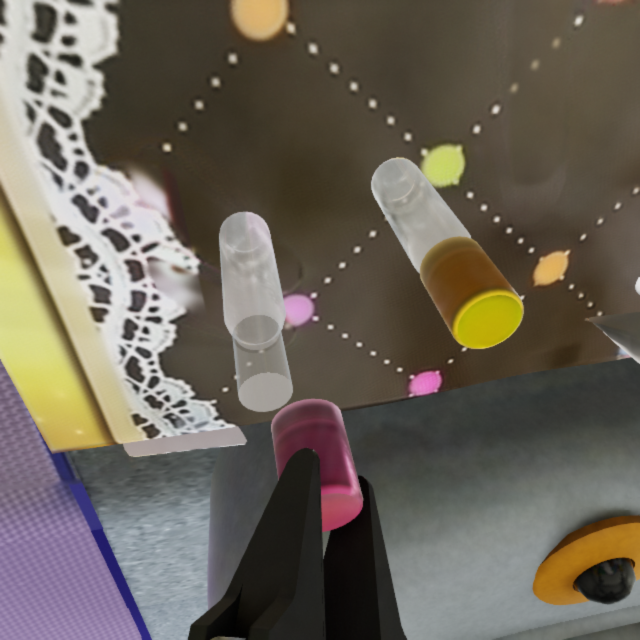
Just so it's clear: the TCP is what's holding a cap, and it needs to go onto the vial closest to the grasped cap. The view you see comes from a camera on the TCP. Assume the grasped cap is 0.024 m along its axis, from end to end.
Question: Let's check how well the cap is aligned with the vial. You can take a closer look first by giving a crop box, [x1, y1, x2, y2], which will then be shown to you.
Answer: [200, 370, 420, 590]
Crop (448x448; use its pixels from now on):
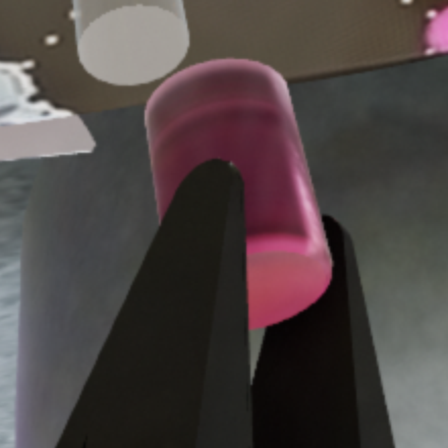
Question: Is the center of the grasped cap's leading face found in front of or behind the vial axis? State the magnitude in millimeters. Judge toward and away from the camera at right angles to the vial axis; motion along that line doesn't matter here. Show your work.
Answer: Leading end at [217, 106], vial at [133, 46]
Gap along the axis ≈ 3.2 mm
Pushed straight on, it lands at [212, 86]
Its miss has a component of 54.8 px away from the viewer
Scale that way ≈ 6.04 px/mm
Offset = 54.8 / 6.04 = 9.1 mm
Answer: 9.1 mm behind
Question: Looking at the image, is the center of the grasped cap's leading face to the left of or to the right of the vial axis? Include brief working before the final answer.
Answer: Leading end at [217, 106], vial at [133, 46]
Gap along the axis ≈ 3.2 mm
Pushed straight on, it lands at [212, 86]
Its miss has a component of 70.0 px to the right
Scale that way ≈ 8.75 px/mm
Offset = 70.0 / 8.75 = 8.0 mm
Answer: right
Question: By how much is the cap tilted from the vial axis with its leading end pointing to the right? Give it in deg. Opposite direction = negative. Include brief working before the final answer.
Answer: Leading end at [217, 106]
20 mm back along its center line: [248, 261]
If it were straight, that would be at [249, 253]
The difference has a component of 2.0 px to the left
At about 9.79 px/mm, that's 2.0 / 9.79 = 0.2 mm
Its tail end leans asin(0.2 / 20) = 1° that way, so its leading end points to the right
Answer: 1
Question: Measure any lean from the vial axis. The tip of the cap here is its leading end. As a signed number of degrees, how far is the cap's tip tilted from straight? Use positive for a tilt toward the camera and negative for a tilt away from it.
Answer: +4°
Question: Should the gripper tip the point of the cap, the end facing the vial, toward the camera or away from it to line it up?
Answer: Away from it
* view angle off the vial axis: 45°
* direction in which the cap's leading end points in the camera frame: [-0.18, -0.66, 0.73]
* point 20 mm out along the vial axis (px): [156, 189]
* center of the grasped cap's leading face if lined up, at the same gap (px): [137, 66]
